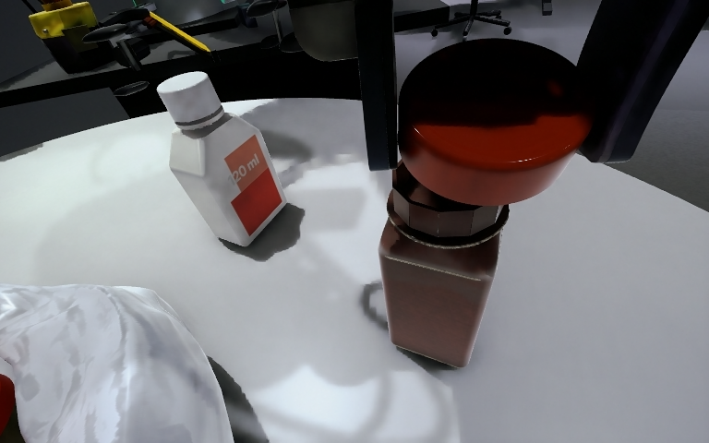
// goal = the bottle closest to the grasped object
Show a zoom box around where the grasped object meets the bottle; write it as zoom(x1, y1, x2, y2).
zoom(350, 40, 660, 350)
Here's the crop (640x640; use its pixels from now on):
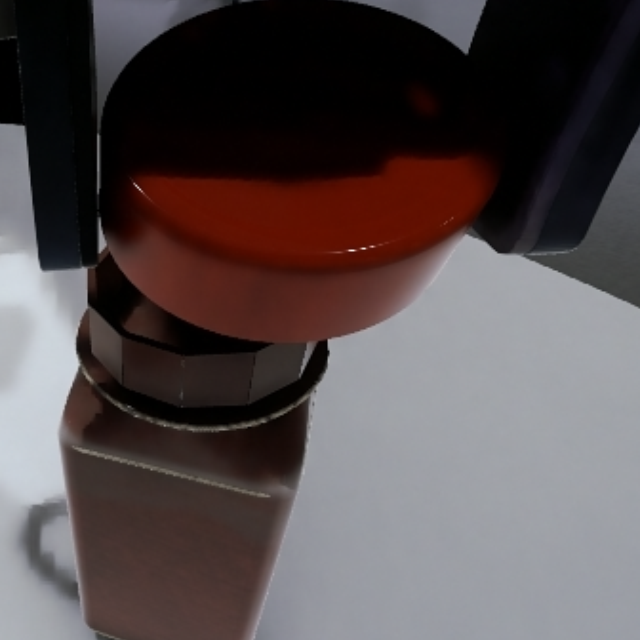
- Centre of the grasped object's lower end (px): [267, 200]
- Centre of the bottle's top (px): [201, 275]
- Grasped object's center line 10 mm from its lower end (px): [284, 140]
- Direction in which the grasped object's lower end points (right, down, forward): [0.15, 0.48, 0.87]
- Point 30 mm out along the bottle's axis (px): [217, 88]
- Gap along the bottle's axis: 18.0 mm
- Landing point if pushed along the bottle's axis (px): [250, 306]
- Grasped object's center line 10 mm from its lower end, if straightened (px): [278, 127]
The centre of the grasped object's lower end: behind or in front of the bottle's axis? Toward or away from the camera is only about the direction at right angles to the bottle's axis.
In front
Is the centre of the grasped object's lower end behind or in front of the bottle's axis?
In front
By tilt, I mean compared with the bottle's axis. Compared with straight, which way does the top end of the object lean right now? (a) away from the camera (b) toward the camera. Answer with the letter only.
b
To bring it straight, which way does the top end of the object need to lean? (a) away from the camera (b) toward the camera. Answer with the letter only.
a
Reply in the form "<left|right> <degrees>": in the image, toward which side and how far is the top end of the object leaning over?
right 4
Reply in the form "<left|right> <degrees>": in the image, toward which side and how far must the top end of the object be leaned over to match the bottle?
left 4
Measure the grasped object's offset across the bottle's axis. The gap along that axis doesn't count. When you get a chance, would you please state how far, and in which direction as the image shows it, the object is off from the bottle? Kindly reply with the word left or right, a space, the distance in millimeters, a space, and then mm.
right 7.8 mm
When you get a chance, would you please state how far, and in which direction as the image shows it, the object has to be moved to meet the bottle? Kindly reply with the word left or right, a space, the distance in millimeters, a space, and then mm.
left 7.8 mm
